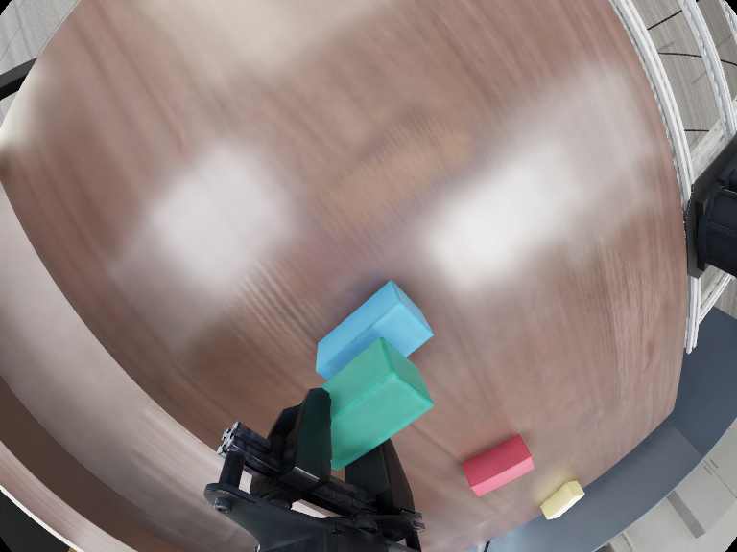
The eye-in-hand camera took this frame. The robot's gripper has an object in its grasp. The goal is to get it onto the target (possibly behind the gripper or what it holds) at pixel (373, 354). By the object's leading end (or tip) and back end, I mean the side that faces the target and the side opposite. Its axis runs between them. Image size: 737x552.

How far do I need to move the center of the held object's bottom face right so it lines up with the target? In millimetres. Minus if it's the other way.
11.6

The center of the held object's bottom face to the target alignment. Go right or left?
Right

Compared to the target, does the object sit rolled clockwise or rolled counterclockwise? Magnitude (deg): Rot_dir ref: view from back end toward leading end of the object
0 degrees

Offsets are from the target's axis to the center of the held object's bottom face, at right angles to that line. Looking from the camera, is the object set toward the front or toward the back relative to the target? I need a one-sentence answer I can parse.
It is set toward the back.

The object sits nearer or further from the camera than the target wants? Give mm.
Further, 10.4 mm.

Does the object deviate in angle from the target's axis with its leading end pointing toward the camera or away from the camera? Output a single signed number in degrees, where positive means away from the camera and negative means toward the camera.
1

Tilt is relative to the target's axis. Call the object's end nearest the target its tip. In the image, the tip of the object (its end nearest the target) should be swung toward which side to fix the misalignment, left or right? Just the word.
right
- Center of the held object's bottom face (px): [355, 388]
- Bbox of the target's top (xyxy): [313, 299, 435, 399]
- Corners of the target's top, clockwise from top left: [313, 371], [400, 299], [435, 335], [351, 399]
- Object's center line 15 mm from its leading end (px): [358, 409]
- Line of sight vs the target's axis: 35 degrees
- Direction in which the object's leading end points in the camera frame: [-0.13, -0.33, 0.94]
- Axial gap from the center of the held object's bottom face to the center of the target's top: 13.3 mm
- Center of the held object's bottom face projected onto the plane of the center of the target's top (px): [354, 372]
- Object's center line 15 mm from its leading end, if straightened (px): [357, 409]
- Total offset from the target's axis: 15.6 mm
